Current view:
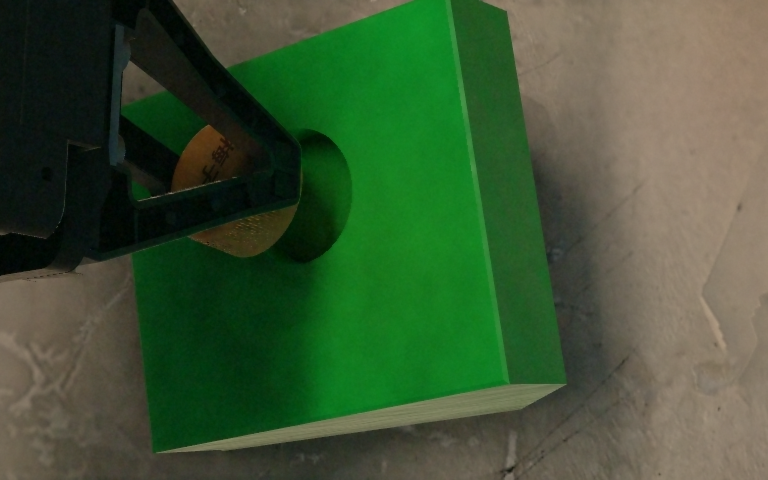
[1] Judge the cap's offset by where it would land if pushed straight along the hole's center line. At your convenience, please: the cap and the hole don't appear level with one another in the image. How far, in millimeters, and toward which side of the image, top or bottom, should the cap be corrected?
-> Toward the top, 1.5 mm

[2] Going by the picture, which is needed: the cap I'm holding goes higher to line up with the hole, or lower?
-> higher

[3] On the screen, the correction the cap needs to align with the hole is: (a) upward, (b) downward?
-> (a) upward

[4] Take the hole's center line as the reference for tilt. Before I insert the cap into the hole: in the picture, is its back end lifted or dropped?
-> Lifted

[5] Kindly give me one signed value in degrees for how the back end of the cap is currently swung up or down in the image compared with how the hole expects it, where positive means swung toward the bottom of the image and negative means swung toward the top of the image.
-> -10°

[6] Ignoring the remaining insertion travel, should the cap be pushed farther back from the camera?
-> No.

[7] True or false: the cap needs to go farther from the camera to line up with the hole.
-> False

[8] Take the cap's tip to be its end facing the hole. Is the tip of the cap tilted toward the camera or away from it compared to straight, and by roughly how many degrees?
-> Toward the camera, 10°

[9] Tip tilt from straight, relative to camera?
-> 10° toward the camera.

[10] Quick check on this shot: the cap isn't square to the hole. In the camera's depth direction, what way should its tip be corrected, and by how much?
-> Away from the camera, 10°
